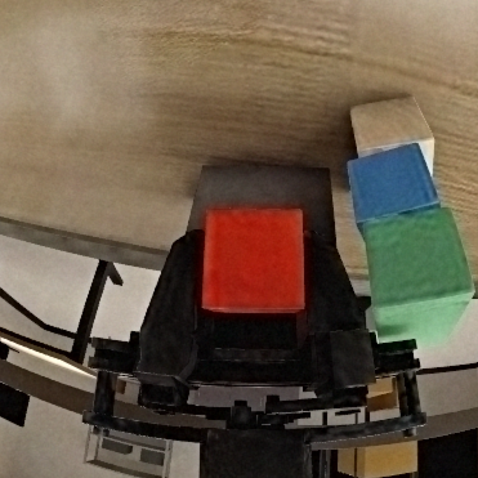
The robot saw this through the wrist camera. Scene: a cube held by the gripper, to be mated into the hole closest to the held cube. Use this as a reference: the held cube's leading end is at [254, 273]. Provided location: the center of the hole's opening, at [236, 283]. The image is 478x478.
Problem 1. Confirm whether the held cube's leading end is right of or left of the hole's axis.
Right
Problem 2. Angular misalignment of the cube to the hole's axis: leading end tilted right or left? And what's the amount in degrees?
Right, 3°
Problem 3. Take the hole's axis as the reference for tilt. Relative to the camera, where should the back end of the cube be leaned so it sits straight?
Away from the camera
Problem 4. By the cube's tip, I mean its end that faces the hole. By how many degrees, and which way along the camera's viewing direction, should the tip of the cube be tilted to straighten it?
18° toward the camera
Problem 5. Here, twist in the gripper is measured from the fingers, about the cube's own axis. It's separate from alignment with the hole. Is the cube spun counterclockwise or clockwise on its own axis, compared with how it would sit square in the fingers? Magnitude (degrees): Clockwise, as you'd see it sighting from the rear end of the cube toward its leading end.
0°
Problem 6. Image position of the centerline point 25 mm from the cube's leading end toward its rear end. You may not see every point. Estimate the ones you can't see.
[251, 260]
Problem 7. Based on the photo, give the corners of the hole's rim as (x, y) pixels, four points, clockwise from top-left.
[200, 244], [282, 247], [279, 327], [186, 320]
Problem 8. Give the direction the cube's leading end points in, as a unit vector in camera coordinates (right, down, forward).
[0.02, 0.38, 0.93]
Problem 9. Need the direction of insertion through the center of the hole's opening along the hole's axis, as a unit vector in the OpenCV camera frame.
[0.03, 0.64, 0.76]
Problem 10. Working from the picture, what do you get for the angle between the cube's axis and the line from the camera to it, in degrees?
9°
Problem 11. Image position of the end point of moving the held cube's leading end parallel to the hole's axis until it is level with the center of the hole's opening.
[255, 281]
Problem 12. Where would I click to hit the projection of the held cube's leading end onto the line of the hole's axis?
[234, 274]
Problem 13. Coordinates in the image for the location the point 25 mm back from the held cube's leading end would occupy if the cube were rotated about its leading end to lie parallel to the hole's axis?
[250, 236]
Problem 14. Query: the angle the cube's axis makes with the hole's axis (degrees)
18°
